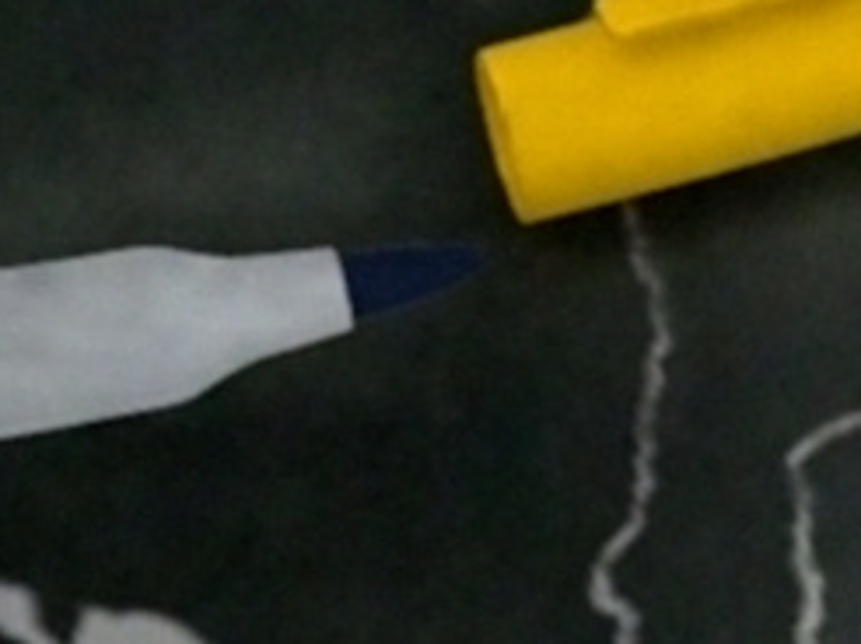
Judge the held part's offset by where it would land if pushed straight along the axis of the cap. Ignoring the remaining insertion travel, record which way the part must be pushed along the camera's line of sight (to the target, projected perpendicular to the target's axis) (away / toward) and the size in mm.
Away, 11.6 mm
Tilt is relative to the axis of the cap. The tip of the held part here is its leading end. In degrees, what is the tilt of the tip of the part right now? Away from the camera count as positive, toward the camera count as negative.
+6°
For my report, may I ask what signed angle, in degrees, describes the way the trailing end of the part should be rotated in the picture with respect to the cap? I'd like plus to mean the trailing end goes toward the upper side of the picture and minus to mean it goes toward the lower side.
-2°
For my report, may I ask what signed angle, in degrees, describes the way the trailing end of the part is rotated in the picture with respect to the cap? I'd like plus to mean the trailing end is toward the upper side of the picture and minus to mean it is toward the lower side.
+2°
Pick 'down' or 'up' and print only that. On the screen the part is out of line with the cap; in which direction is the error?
down
